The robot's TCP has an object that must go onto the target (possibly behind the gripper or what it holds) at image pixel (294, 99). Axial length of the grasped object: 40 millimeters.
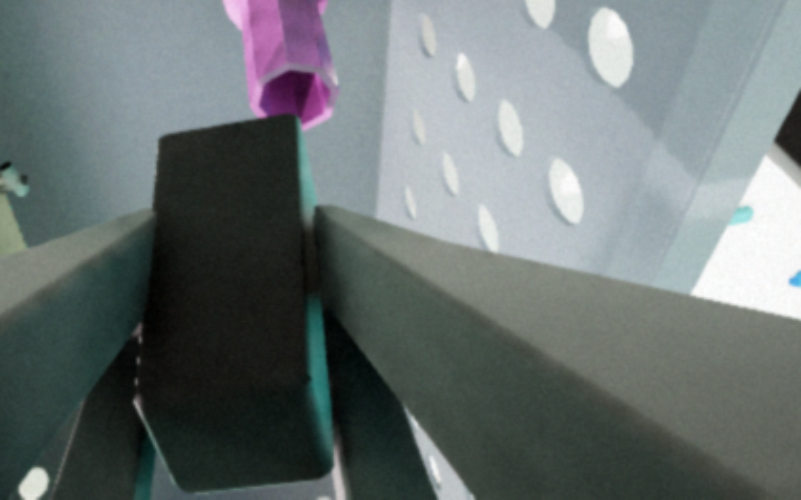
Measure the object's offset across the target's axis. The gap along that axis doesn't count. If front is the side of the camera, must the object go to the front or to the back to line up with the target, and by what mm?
To the back, 4.4 mm.
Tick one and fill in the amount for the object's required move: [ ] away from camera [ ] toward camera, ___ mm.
Away from camera, 4.4 mm
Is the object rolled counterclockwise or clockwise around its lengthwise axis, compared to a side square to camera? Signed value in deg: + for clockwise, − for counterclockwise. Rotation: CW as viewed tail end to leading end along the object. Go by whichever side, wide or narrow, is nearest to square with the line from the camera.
-13
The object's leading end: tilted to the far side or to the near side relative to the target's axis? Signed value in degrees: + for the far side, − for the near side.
6
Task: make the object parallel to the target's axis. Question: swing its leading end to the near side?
yes
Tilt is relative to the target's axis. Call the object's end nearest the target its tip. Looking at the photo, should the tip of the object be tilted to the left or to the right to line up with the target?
To the left.
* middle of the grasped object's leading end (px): (241, 180)
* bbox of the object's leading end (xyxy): [154, 111, 321, 241]
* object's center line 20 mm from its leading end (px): (240, 287)
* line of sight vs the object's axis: 39 deg
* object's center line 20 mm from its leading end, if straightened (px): (250, 299)
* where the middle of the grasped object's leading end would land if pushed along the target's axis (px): (234, 85)
